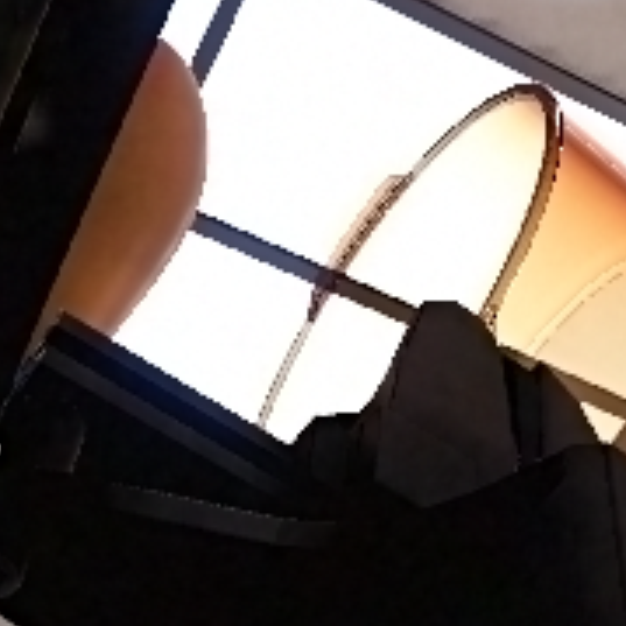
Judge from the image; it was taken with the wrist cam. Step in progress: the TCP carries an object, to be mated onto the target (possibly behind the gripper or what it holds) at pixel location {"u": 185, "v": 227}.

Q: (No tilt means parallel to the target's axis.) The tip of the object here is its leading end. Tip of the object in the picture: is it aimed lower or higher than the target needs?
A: higher
